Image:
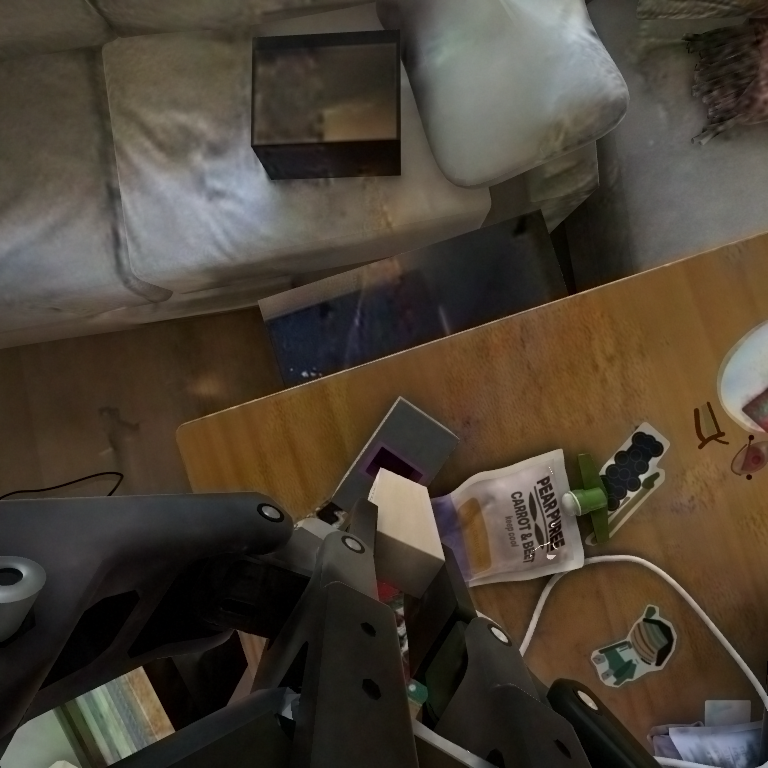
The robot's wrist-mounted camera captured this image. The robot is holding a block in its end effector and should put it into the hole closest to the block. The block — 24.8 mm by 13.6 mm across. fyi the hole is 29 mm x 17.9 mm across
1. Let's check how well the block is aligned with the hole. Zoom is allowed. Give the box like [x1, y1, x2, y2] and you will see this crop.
[300, 410, 490, 600]
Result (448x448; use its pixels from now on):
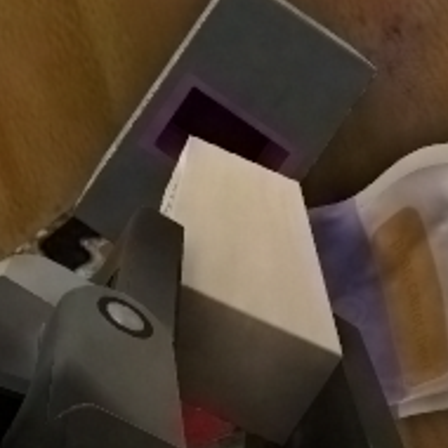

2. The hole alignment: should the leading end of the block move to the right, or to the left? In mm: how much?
left, 2.4 mm

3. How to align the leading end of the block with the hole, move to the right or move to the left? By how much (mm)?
left, 2.4 mm

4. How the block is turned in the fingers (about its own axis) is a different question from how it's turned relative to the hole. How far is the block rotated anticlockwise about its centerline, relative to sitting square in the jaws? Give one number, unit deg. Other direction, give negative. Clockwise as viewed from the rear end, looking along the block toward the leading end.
8

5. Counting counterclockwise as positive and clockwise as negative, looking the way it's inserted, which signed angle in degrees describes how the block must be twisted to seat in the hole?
-11°
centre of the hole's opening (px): (221, 148)
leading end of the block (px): (231, 188)
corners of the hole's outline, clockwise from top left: (193, 85), (290, 152), (249, 212), (152, 144)
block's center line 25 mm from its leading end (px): (231, 228)
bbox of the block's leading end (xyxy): [164, 134, 299, 242]
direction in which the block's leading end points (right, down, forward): [0.04, -0.01, 1.00]
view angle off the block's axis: 16 degrees
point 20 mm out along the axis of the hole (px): (220, 170)
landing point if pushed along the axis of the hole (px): (231, 148)
